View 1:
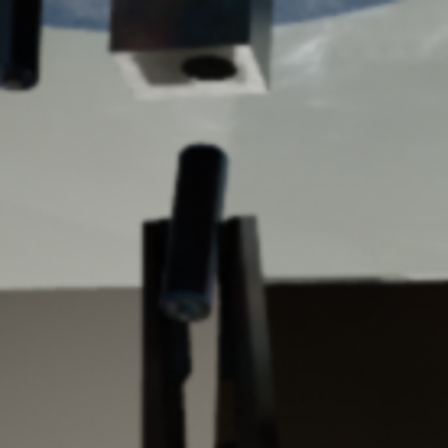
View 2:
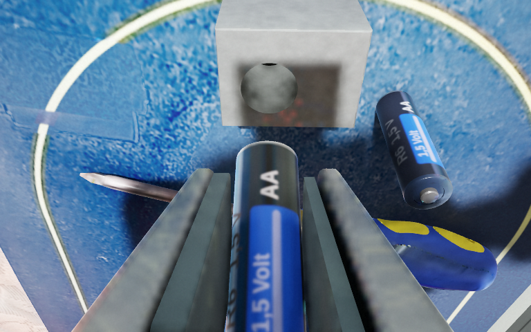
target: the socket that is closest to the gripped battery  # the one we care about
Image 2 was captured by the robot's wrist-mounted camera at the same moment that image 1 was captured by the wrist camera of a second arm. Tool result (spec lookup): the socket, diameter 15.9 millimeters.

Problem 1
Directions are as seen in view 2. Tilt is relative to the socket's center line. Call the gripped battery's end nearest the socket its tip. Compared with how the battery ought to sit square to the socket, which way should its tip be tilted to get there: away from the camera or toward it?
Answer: Away from the camera

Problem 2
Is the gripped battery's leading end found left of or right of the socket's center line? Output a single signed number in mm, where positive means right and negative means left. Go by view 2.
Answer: -0.4

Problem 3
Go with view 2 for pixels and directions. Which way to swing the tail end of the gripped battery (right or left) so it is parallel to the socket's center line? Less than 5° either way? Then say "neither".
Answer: neither

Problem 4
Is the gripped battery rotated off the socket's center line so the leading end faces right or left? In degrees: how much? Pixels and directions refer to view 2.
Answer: 0.3° left

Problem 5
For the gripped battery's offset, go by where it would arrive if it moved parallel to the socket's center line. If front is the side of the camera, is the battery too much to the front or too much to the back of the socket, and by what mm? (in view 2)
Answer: Too much to the back, 2.5 mm.

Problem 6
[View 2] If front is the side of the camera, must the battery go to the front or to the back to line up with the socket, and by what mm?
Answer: To the front, 2.5 mm.
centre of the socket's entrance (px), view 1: [209, 68]
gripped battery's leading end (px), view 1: [204, 157]
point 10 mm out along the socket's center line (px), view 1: [207, 102]
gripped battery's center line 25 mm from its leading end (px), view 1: [194, 233]
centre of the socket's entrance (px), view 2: [269, 89]
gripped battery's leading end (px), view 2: [267, 158]
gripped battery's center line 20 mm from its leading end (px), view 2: [266, 237]
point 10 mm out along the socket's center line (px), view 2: [269, 108]
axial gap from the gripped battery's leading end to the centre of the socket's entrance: 27.2 mm
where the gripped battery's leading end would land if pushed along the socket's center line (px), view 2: [267, 97]
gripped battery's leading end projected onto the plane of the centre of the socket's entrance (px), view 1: [208, 64]
